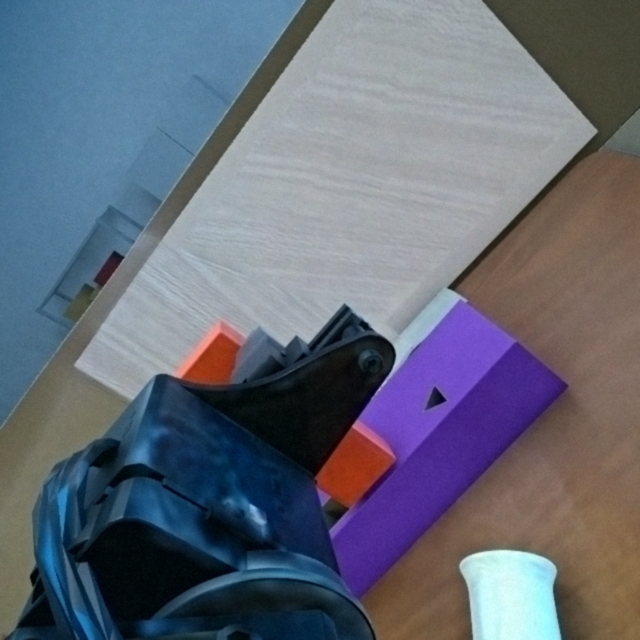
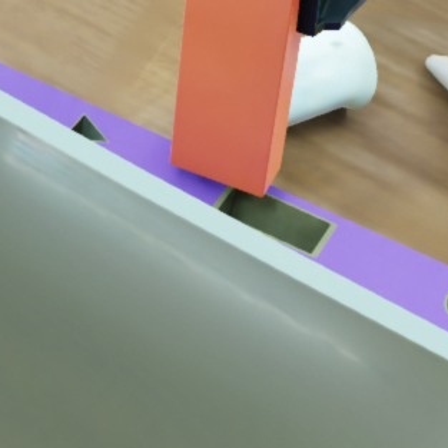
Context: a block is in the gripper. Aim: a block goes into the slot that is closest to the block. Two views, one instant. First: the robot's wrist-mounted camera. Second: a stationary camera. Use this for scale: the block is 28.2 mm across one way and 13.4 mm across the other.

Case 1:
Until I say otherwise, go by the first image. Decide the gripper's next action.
Tilt the block's back end 5 degrees down in the image, pivoting on its leading end. Turn it 3 degrees clockwise, as seen from its back end. Shift the block 13.8 mm down in the image and 14.3 mm away from the camera. Then push it straight in.
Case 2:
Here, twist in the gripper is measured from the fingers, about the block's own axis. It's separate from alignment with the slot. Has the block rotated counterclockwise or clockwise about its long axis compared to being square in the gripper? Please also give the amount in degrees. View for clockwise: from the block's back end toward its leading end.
clockwise, 1 degree
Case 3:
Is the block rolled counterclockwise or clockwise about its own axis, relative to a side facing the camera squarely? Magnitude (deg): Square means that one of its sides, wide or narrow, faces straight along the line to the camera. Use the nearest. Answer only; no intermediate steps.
clockwise, 20 degrees
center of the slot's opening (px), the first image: (343, 499)
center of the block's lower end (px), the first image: (368, 474)
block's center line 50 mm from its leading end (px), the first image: (275, 410)
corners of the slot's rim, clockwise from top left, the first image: (360, 465), (369, 487), (325, 534), (319, 510)
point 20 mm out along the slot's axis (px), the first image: (307, 481)
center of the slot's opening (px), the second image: (274, 217)
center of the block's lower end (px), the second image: (224, 166)
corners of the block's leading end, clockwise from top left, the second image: (188, 135), (280, 168), (262, 198), (168, 164)
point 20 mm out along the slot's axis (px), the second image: (288, 164)
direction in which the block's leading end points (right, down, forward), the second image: [-0.05, 0.64, 0.77]
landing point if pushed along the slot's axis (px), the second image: (222, 177)
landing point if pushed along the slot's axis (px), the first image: (375, 478)
